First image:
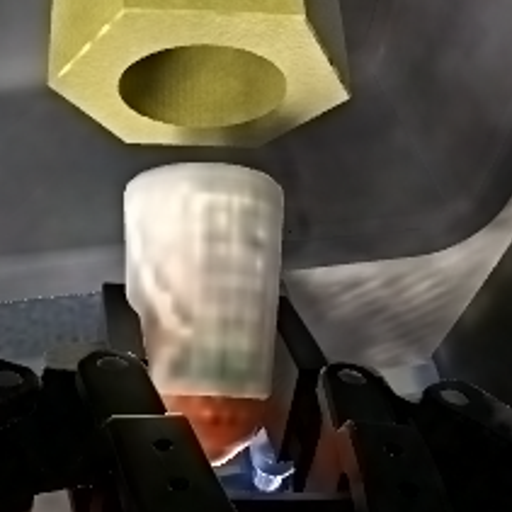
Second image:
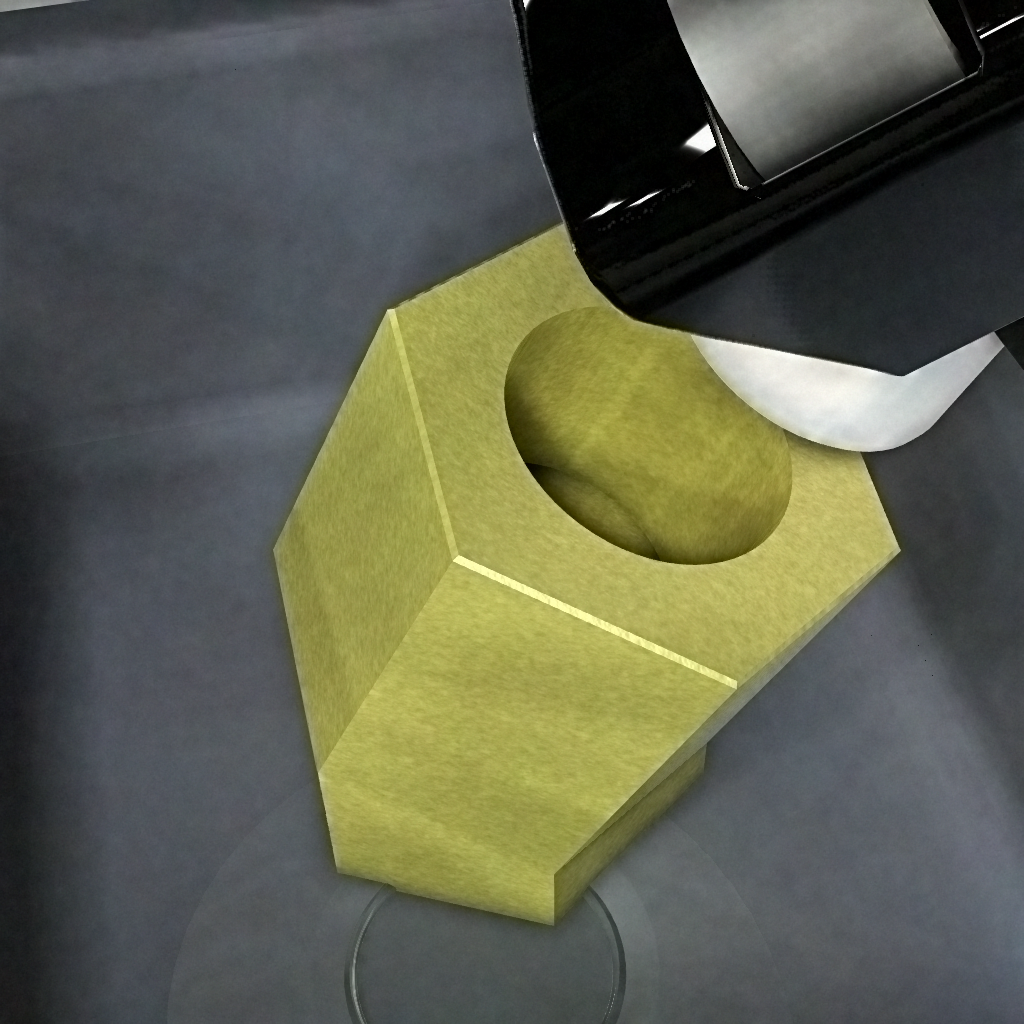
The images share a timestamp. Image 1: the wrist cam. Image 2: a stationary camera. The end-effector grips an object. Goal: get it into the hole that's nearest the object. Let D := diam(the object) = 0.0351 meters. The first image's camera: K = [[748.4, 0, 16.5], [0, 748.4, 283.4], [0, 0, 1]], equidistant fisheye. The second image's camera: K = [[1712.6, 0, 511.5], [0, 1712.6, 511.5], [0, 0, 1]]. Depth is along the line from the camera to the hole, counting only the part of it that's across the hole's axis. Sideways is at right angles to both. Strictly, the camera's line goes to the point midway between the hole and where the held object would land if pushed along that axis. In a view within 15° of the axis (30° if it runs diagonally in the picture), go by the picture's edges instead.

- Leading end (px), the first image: [204, 185]
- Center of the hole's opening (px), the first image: [202, 90]
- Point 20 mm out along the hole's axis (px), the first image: [204, 175]
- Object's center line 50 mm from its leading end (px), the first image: [196, 416]
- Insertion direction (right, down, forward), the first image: [0.07, -0.97, 0.24]
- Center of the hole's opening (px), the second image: [651, 429]
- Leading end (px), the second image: [801, 331]
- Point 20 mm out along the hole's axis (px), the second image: [729, 322]
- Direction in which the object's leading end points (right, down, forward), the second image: [-0.42, 0.53, 0.74]
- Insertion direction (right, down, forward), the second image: [-0.36, 0.54, 0.76]
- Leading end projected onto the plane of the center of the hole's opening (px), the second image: [728, 424]
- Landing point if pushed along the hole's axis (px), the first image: [202, 113]
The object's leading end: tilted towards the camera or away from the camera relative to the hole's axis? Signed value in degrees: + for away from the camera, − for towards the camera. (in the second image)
-2.2
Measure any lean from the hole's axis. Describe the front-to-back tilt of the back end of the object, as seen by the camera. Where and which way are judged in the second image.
Leaning away from the camera
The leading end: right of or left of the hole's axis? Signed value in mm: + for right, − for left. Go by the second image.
7
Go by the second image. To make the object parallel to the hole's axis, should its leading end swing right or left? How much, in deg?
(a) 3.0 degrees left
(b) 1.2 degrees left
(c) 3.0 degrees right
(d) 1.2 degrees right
c
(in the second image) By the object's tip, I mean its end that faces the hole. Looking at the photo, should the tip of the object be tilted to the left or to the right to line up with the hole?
To the right.
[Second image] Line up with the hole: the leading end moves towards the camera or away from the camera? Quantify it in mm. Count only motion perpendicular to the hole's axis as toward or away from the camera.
Towards, 9 mm
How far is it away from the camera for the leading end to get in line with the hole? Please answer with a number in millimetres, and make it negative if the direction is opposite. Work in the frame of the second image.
-9
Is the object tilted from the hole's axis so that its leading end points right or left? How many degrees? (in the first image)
Right, 1.0 degrees
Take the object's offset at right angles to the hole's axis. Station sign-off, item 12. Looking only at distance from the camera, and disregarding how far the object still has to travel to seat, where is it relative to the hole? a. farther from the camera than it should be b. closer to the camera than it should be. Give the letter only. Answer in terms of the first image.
a
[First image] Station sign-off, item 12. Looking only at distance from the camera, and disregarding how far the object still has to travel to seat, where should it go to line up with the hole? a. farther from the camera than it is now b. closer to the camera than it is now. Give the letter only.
b
